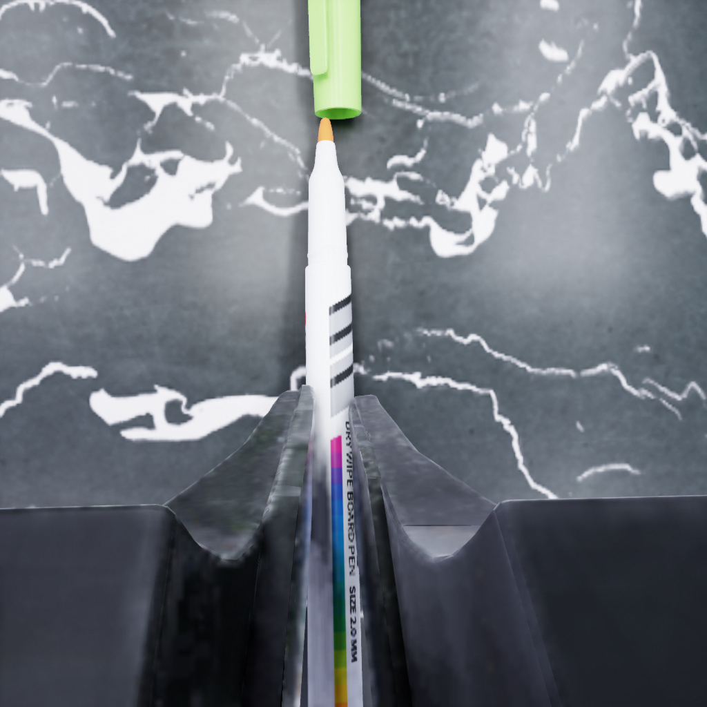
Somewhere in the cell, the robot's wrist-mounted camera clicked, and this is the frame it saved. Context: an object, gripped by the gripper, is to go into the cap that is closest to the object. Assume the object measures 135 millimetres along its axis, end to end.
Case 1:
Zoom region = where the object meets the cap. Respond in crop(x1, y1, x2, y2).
crop(230, 80, 400, 250)
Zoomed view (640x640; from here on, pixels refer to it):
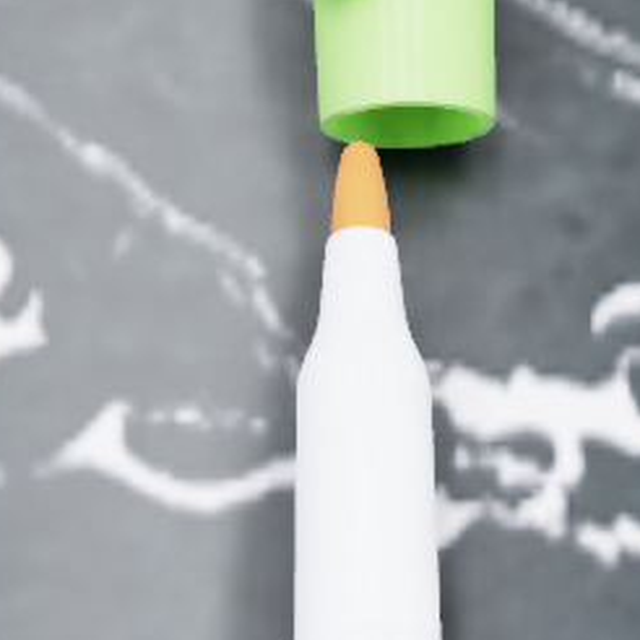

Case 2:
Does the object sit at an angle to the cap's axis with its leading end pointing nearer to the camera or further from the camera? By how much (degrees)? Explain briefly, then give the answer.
If it were straight, the object would be seen about 76° from end-on
It's seen about 60° from end-on
Its rear end leans 76 - 60 = 16° nearer to the camera, so its leading end points further from the camera
=> further, 16°

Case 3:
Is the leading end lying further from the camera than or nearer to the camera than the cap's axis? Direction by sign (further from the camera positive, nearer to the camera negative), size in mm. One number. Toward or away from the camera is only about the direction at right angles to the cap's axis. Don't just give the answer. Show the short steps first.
Leading end at (359, 145), cap at (407, 126)
Gap along the axis ≈ 1.8 mm
Pushed straight in, it lands at (358, 114)
Its miss has a component of 13.8 px nearer to the camera
Scale that way ≈ 4.38 px/mm
Offset = 13.8 / 4.38 = 3.2 mm
=> -3.2

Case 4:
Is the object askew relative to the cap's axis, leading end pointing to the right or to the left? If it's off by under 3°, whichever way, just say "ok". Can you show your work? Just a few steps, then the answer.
Leading end at (359, 145)
20 mm back along its center line: (365, 453)
If it were straight, that would be at (369, 479)
The difference has a component of 2.9 px to the left
At about 16.66 px/mm, that's 2.9 / 16.66 = 0.2 mm
Its rear end leans asin(0.2 / 20) = 1° that way, so its leading end points to the right
=> ok
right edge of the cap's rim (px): (483, 125)
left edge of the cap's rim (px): (331, 128)
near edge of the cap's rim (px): (407, 106)
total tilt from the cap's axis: 16°
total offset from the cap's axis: 4.3 mm
